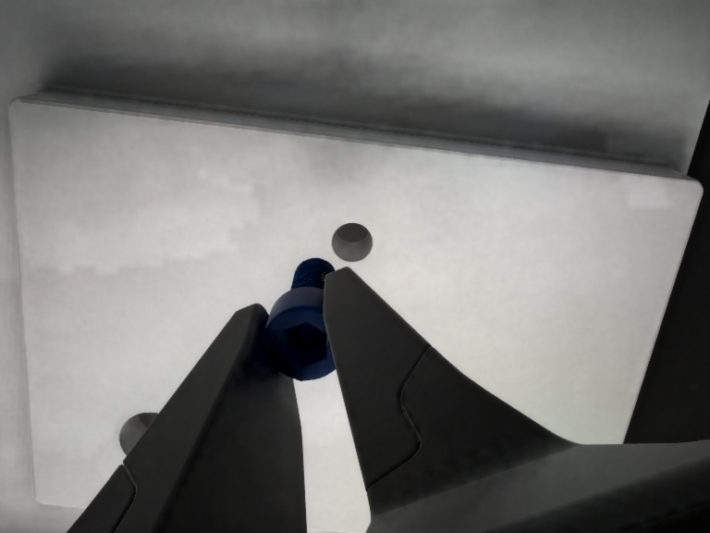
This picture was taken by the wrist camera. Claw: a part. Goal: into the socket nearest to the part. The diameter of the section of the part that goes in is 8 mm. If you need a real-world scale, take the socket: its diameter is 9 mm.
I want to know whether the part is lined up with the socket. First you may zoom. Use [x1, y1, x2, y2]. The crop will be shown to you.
[260, 220, 440, 400]
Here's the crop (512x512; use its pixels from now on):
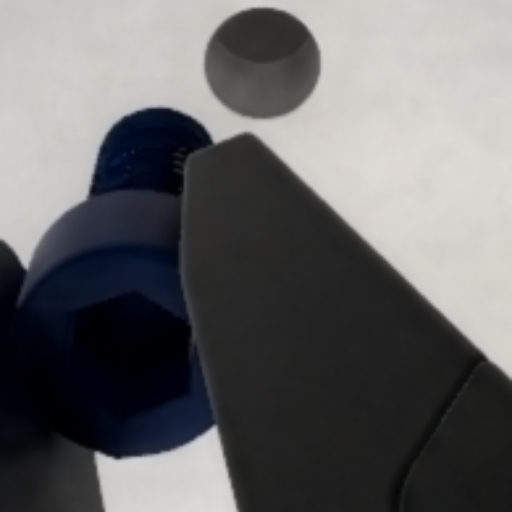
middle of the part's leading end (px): [158, 161]
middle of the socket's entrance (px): [262, 63]
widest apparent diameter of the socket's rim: 114 px
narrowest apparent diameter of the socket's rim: 109 px
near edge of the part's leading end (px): [162, 103]
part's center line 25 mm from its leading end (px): [132, 327]
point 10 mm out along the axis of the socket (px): [262, 106]
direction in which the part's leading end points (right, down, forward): [0.00, -0.34, 0.94]
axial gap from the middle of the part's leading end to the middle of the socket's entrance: 22.6 mm
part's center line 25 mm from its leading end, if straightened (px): [133, 329]
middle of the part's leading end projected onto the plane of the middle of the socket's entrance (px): [174, 56]
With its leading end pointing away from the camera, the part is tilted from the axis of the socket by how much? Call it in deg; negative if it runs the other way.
0
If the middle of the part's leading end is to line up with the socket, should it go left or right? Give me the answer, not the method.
right
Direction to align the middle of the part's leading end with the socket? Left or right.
right
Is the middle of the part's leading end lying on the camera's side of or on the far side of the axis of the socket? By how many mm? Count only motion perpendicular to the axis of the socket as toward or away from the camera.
0.0 mm
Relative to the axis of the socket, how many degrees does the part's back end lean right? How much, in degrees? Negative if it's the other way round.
0
